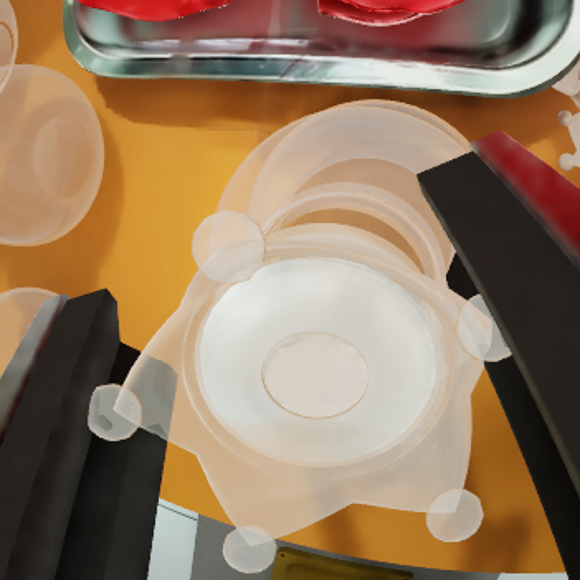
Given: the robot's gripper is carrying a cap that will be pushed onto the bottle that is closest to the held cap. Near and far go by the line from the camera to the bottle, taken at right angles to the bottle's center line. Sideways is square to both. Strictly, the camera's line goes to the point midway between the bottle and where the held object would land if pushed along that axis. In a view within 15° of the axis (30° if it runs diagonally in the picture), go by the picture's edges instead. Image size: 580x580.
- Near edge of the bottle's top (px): (380, 207)
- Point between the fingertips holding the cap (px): (279, 286)
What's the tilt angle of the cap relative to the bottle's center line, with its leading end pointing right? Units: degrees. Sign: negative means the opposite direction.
-8
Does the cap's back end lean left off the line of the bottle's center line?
No
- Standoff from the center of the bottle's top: 3.6 mm
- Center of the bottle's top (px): (333, 303)
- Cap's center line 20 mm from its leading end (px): (311, 398)
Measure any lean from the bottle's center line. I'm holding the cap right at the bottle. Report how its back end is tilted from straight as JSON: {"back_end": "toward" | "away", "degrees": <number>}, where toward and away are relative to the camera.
{"back_end": "away", "degrees": 2}
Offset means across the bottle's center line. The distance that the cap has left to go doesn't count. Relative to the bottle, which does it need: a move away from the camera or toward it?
toward
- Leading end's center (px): (322, 334)
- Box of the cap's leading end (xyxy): [212, 223, 437, 425]
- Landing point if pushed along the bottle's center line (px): (326, 327)
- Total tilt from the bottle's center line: 8°
